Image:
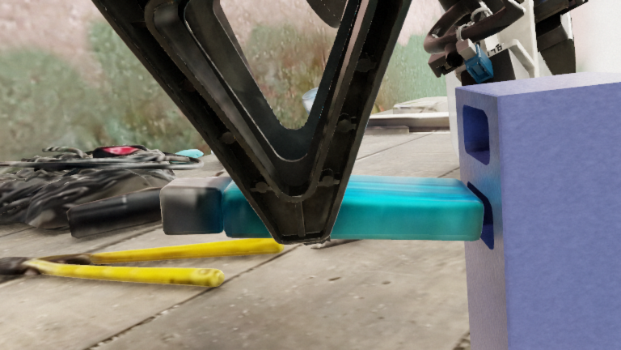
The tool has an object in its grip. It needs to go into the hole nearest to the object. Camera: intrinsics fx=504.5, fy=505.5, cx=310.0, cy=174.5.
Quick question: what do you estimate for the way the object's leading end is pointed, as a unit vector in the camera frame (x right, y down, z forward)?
[1.00, 0.01, 0.01]

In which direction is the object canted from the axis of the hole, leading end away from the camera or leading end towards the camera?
Away

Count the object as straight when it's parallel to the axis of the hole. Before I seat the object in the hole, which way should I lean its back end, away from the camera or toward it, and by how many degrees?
Away from the camera, by 5.9 degrees.

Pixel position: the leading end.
[473, 209]

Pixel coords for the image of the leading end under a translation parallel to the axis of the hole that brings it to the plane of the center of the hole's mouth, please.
[477, 208]

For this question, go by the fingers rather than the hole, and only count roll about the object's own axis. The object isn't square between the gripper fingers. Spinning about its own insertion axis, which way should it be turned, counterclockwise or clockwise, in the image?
clockwise

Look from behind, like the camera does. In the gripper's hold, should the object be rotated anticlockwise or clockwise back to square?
It should be rotated clockwise by 8.9 degrees.

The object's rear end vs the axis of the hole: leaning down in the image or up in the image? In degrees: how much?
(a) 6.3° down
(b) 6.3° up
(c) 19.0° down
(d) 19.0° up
b

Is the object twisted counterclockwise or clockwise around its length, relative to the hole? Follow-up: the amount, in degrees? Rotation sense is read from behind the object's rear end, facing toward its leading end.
2.1° clockwise

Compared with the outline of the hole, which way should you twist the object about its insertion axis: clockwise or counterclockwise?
Twist it counterclockwise.

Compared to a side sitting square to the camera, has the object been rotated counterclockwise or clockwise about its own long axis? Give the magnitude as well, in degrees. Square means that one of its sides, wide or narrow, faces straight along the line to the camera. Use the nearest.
18.0° clockwise

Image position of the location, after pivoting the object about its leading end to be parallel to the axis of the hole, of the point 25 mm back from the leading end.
[381, 218]

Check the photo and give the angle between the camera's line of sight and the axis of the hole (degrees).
76.9

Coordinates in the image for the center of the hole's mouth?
[479, 214]

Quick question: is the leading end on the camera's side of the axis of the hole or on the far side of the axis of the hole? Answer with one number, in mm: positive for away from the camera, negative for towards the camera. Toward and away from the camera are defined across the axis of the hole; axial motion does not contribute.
0.9

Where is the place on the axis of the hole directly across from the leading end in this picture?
[475, 214]

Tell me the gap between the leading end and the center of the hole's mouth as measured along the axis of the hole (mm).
1.1

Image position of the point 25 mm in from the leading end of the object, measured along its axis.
[381, 208]

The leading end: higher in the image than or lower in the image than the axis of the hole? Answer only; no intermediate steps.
Higher
